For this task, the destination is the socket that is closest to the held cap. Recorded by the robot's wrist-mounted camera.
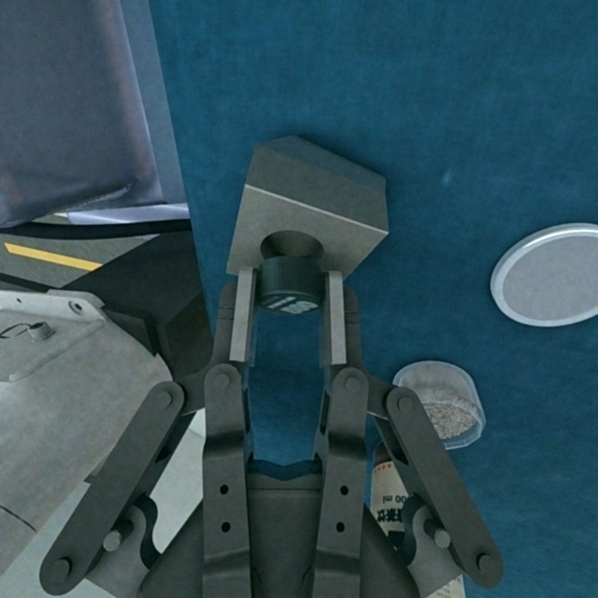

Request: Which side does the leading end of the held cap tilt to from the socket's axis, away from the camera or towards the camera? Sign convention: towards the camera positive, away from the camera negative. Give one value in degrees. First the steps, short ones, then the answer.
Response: If it were straight, the held cap would be seen about 56° from end-on
It's seen about 64° from end-on
Its rear end leans 64 - 56 = 8° away from the camera, so its leading end points towards the camera
Answer: 8
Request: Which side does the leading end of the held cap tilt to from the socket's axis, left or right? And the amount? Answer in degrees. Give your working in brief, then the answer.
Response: Leading end at [290, 271]
10 mm back along its center line: [289, 292]
If it were straight, that would be at [288, 291]
The difference has a component of 1.8 px right
At about 2.4 px/mm, that's 1.8 / 2.4 = 0.8 mm
Its rear end leans asin(0.8 / 10) = 5° that way, so its leading end points left
Answer: left, 5 deg
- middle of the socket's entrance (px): [292, 252]
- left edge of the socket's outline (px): [260, 248]
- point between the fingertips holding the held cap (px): [290, 291]
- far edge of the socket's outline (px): [290, 271]
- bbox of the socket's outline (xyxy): [260, 230, 324, 271]
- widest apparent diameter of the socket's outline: 65 px
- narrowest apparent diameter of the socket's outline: 41 px
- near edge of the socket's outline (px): [294, 230]
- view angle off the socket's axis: 52 deg
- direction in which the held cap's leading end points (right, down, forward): [0.02, -0.94, 0.34]
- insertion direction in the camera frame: [0.08, -0.87, 0.49]
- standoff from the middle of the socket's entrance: 9.9 mm
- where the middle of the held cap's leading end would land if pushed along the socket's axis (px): [292, 253]
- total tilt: 10 deg
